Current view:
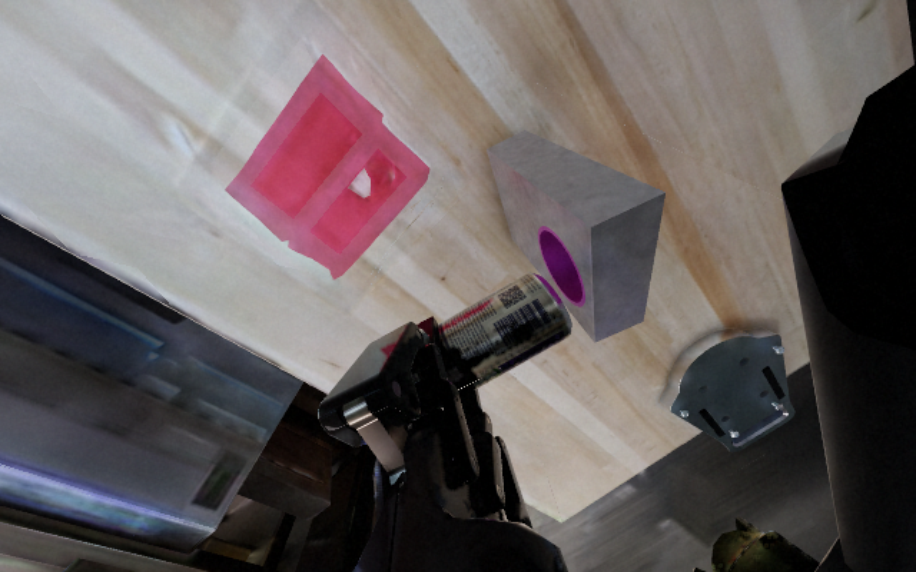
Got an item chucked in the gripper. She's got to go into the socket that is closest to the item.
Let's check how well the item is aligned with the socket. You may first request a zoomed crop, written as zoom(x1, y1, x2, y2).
zoom(380, 150, 710, 480)
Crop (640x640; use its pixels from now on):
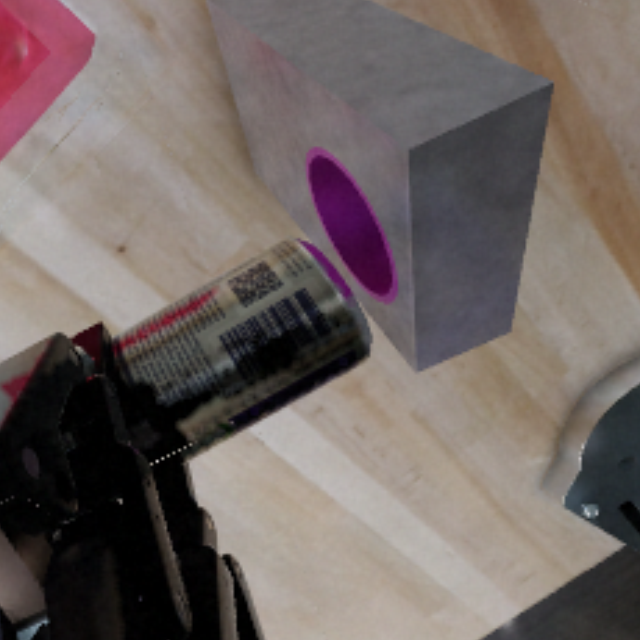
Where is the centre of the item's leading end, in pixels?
(335, 292)
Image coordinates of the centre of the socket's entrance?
(347, 226)
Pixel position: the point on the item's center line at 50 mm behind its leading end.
(216, 359)
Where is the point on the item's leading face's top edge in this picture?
(301, 238)
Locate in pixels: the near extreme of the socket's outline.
(369, 210)
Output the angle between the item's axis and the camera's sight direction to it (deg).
78°
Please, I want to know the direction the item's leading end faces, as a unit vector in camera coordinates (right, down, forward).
[0.86, -0.50, -0.05]
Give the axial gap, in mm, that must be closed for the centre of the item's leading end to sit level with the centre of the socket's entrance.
15.1 mm
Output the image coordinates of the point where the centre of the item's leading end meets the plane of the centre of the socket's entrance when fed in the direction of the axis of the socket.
(373, 274)
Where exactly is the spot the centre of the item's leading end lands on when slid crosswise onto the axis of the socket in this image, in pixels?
(309, 243)
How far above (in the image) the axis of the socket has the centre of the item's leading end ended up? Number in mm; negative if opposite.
-20.2
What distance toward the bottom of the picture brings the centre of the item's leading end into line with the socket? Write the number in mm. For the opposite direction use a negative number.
-20.2
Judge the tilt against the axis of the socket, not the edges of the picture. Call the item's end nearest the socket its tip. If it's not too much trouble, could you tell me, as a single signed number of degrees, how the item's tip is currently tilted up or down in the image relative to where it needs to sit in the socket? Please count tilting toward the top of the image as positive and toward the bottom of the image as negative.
+5°
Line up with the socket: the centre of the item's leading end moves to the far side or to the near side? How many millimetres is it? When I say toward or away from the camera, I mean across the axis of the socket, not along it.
Can't tell exactly from this view: probably between 11.0 mm to the near side and 4.0 mm to the far side. I'd look again from closer, or from another side.
